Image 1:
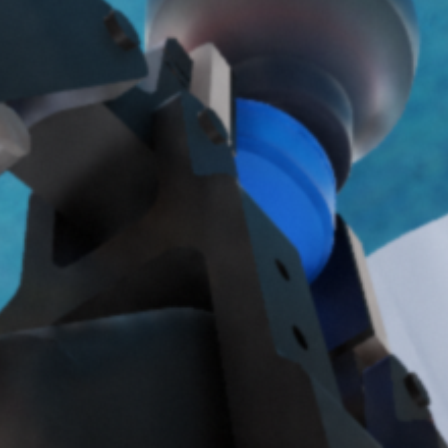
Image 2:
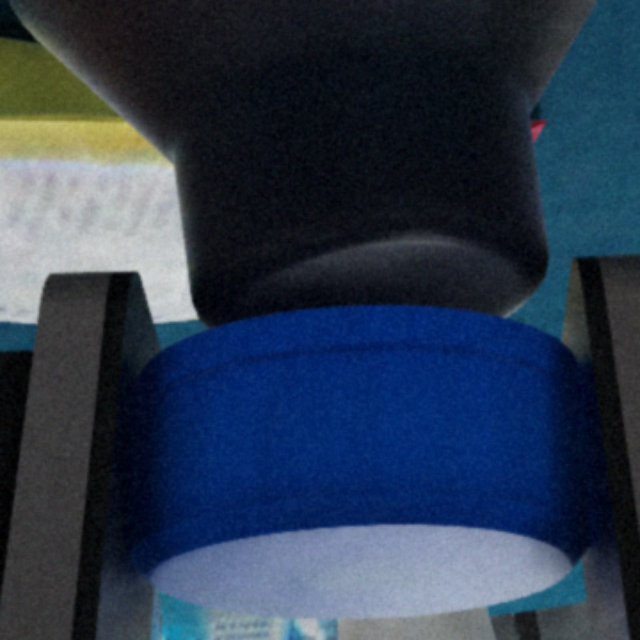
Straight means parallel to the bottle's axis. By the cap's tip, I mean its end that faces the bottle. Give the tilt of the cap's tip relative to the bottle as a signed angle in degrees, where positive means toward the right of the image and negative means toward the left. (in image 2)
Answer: +5°
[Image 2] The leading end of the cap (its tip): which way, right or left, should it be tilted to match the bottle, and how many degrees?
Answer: Left, 5°
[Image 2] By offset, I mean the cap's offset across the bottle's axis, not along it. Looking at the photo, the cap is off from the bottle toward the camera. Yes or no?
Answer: No
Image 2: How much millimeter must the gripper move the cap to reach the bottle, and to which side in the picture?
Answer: 2.2 mm to the right
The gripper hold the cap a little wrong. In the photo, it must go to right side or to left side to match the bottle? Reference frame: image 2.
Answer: Right side
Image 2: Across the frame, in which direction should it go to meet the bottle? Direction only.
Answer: right
